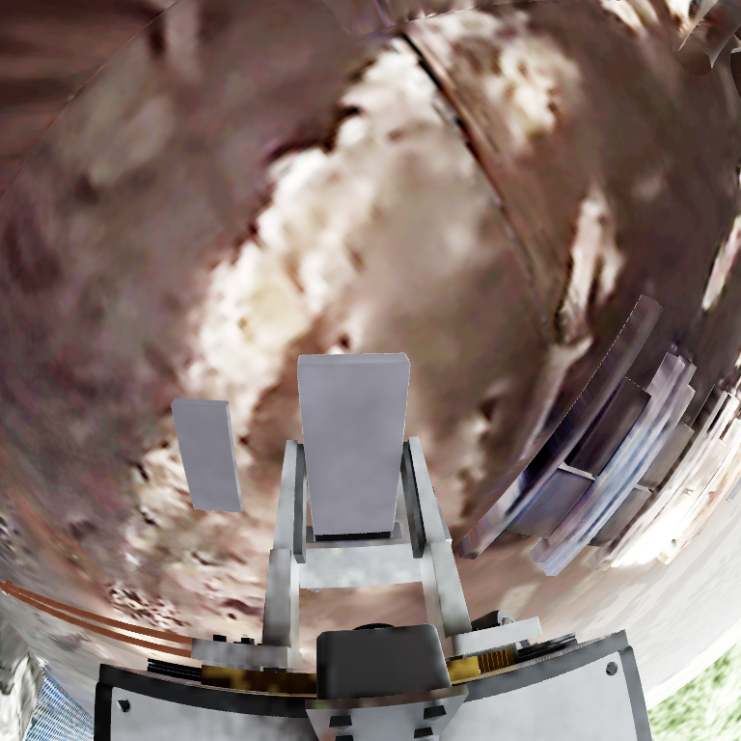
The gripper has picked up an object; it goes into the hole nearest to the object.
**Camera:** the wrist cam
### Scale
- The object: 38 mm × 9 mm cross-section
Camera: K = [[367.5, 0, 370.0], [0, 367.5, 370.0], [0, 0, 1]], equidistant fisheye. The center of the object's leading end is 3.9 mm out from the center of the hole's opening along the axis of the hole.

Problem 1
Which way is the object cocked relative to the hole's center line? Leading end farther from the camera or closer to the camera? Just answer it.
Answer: Farther

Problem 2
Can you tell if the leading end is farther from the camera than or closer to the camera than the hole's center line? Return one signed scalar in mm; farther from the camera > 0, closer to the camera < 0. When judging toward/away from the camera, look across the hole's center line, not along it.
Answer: 0.6
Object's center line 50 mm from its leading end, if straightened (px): (352, 442)
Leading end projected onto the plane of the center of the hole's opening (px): (353, 532)
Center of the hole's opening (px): (353, 533)
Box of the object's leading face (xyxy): [313, 517, 393, 535]
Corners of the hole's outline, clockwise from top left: (313, 527), (391, 524), (393, 537), (313, 541)

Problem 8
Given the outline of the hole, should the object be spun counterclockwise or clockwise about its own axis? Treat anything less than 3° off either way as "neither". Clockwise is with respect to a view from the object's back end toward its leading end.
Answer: neither

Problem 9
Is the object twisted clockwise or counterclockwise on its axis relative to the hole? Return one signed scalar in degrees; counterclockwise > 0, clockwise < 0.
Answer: 1
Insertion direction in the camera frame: [-0.02, 0.93, 0.38]
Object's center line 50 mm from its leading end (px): (353, 449)
